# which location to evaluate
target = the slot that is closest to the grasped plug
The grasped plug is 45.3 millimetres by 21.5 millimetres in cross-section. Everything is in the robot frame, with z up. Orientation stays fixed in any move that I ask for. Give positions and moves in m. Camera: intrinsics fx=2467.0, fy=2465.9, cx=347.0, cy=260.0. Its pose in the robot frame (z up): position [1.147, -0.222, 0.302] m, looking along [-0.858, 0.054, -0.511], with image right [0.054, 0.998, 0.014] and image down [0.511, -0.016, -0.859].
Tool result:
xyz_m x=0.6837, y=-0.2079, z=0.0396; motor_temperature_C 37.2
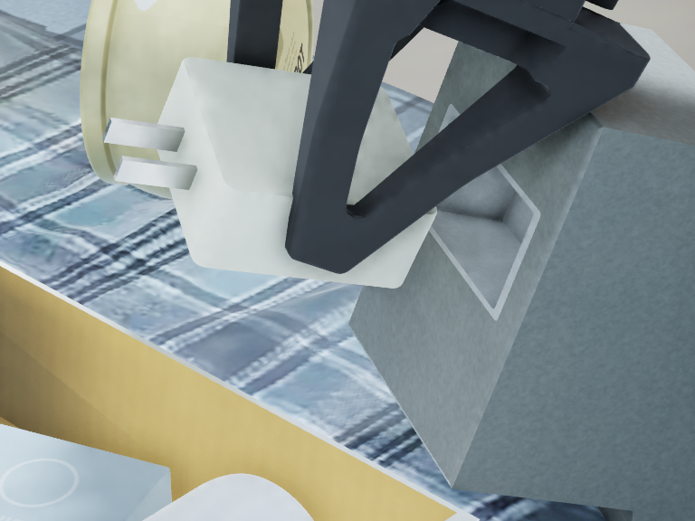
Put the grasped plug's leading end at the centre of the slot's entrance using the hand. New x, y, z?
x=0.6923, y=-0.1917, z=0.0383
